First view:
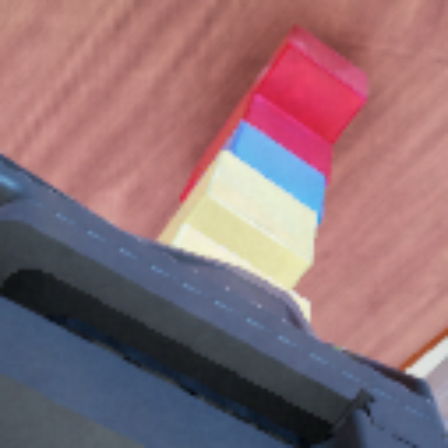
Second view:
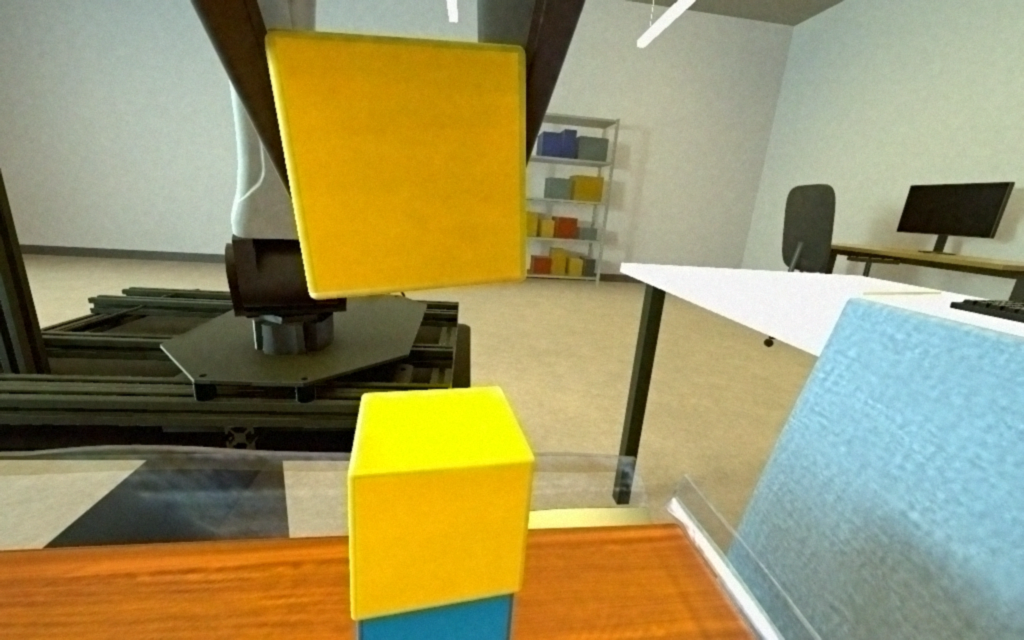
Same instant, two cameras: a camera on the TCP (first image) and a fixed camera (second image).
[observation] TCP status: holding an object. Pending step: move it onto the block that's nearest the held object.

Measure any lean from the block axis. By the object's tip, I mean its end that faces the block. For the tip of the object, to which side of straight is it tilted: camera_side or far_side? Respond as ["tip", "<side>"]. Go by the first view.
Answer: ["tip", "far_side"]
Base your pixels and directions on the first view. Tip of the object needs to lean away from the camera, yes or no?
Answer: No
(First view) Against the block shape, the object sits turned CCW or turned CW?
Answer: CCW
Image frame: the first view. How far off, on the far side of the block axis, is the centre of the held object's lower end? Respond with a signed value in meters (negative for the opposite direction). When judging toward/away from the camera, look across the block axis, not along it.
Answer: -0.0046
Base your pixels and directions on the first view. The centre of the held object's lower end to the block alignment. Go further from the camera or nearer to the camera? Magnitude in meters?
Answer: 0.0046 m further
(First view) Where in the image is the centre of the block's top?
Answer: (222, 277)
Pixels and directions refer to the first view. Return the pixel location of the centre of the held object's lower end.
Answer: (208, 320)
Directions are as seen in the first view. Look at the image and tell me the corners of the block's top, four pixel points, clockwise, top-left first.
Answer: (205, 188), (315, 263), (236, 357), (132, 290)
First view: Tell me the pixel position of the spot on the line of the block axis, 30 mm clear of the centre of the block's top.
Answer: (202, 341)
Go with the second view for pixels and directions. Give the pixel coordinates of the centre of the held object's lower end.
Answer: (418, 269)
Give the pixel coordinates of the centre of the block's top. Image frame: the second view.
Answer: (439, 420)
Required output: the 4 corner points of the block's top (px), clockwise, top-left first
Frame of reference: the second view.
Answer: (361, 390), (501, 384), (540, 458), (343, 476)
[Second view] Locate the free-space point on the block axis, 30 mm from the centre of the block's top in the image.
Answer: (443, 264)
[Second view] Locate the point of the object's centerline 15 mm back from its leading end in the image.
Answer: (409, 173)
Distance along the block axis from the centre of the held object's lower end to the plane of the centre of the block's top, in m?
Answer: 0.0293 m
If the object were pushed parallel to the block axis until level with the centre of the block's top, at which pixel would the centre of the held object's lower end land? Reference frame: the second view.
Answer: (416, 426)
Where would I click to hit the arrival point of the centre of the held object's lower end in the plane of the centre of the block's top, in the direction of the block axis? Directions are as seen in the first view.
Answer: (226, 259)
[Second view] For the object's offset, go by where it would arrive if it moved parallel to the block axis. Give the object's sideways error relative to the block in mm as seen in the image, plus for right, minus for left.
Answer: -4.2 mm
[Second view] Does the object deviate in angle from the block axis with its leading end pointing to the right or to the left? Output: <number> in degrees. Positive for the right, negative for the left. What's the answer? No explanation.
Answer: 6
